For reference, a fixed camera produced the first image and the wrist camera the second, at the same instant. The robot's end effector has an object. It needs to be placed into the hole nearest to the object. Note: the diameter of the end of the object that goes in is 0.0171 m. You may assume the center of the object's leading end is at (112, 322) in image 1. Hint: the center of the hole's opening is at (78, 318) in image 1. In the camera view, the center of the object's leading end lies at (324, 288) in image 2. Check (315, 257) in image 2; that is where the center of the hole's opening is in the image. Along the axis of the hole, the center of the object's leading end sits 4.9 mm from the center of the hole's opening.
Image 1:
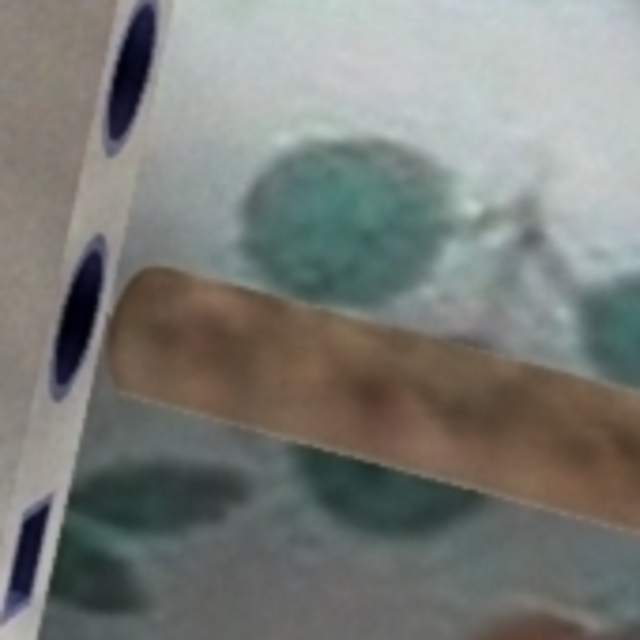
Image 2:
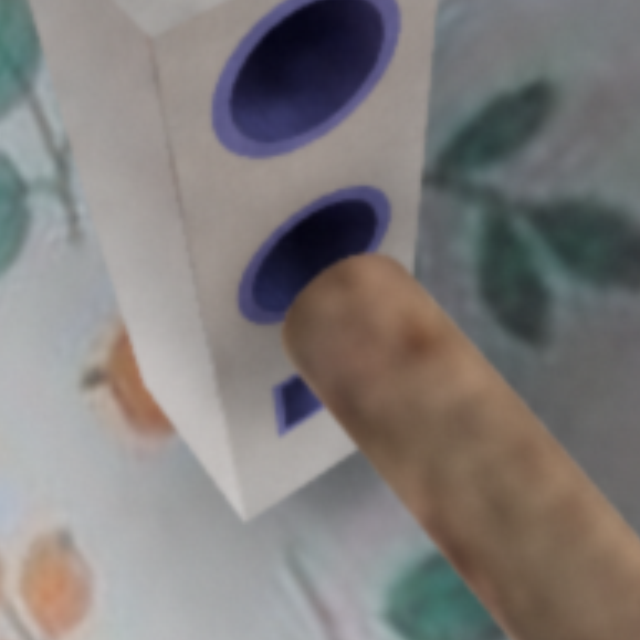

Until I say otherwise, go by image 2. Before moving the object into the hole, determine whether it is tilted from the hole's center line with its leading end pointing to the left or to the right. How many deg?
0°

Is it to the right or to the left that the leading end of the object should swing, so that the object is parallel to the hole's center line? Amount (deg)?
0°

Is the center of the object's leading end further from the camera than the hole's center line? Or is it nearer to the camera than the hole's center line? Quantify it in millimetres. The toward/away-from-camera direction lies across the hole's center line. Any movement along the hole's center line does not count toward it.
nearer, 2 mm

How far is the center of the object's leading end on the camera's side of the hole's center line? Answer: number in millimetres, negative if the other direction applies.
2
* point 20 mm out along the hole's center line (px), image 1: (227, 357)
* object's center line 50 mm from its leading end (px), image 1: (491, 423)
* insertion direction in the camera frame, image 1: [-0.94, -0.25, 0.22]
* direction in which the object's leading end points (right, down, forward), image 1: [-0.94, -0.25, 0.22]
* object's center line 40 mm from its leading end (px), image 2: (544, 551)
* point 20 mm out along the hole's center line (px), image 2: (417, 376)
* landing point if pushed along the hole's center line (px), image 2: (300, 260)
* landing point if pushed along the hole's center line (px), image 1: (76, 312)
